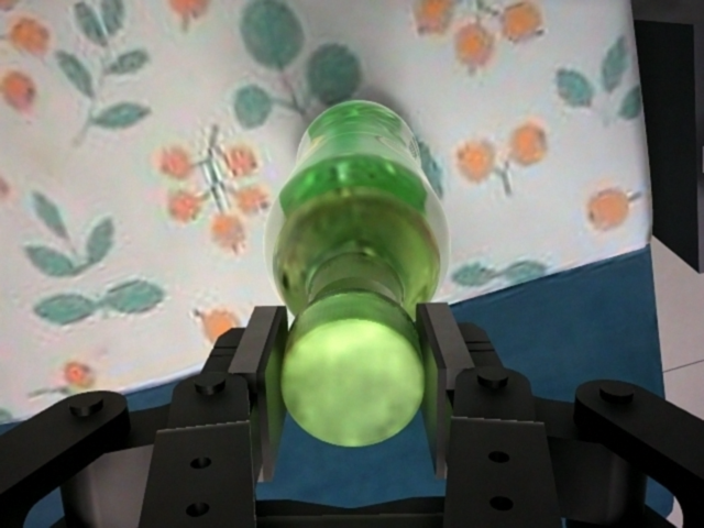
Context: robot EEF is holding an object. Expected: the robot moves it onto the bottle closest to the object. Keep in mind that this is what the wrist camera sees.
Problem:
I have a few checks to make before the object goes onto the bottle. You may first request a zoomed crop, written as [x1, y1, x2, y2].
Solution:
[180, 190, 450, 460]
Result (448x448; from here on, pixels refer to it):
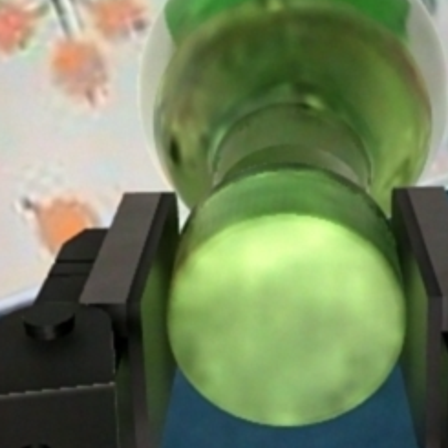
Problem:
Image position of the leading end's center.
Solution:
[287, 265]
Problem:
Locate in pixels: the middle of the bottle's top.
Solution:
[290, 219]
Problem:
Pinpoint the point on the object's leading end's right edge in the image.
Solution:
[398, 268]
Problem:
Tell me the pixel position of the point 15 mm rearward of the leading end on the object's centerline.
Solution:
[286, 318]
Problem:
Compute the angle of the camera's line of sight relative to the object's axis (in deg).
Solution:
25 deg
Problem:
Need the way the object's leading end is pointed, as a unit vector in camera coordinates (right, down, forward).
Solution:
[0.01, -0.31, 0.95]
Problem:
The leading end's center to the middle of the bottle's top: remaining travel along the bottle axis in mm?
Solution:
22.3 mm
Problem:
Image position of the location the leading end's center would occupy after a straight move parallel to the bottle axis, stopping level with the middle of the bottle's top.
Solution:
[289, 196]
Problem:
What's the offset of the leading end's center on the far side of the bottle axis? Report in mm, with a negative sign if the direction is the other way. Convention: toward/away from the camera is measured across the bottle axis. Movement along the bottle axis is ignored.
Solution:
-3.9
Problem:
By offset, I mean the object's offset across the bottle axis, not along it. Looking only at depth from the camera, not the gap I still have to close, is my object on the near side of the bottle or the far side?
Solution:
It's on the near side.
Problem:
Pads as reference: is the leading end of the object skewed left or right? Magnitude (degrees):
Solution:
0 deg
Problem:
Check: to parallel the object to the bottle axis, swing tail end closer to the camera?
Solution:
no
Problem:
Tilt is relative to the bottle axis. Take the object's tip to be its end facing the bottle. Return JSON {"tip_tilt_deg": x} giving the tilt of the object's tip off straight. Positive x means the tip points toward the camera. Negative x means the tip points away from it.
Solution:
{"tip_tilt_deg": -3}
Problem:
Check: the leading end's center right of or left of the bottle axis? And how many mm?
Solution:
left, 0.3 mm
